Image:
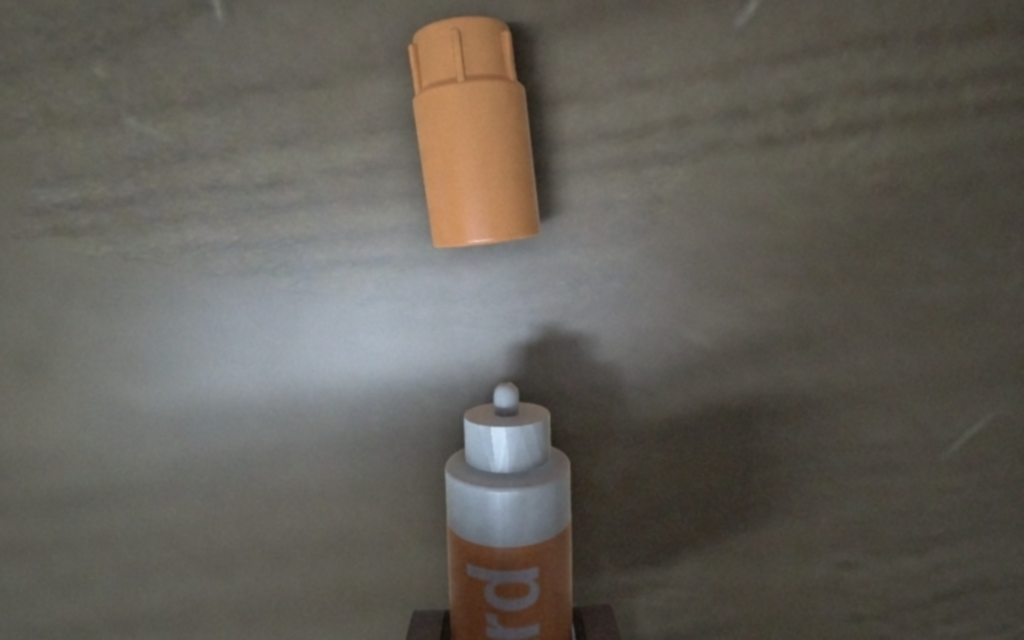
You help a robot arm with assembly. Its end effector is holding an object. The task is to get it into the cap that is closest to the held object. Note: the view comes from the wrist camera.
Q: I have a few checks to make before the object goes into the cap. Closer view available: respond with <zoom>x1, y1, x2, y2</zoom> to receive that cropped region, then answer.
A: <zoom>230, 10, 860, 640</zoom>
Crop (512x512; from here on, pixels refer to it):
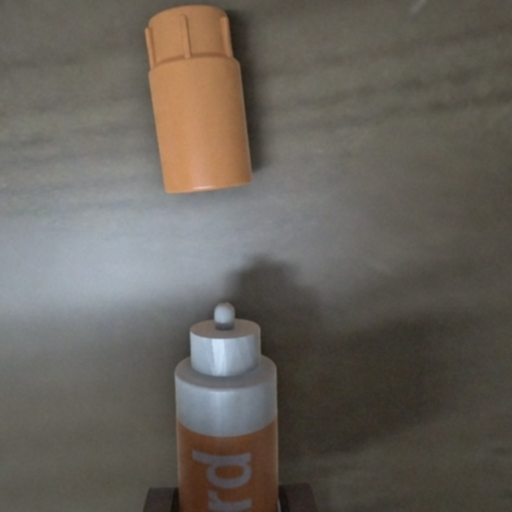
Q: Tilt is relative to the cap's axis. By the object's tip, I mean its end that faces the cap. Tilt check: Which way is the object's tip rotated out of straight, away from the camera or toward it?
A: The tip is rotated 8° away from the camera.
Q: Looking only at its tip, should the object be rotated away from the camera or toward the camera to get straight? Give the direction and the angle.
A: Toward the camera, 8°
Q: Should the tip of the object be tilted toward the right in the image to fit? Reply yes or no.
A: no
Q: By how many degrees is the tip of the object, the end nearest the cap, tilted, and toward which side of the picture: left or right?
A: 6° to the right
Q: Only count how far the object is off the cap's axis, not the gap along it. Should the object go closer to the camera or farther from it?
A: Farther
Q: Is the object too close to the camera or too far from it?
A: Too close
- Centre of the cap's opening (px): (209, 186)
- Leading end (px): (224, 302)
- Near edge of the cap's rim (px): (209, 189)
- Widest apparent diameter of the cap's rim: 74 px
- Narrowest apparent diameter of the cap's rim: 5 px
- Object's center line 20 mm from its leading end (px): (227, 409)
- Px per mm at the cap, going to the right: 5.3
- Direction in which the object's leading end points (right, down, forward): [-0.02, -0.99, -0.10]
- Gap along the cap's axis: 20 mm
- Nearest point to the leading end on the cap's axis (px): (222, 287)
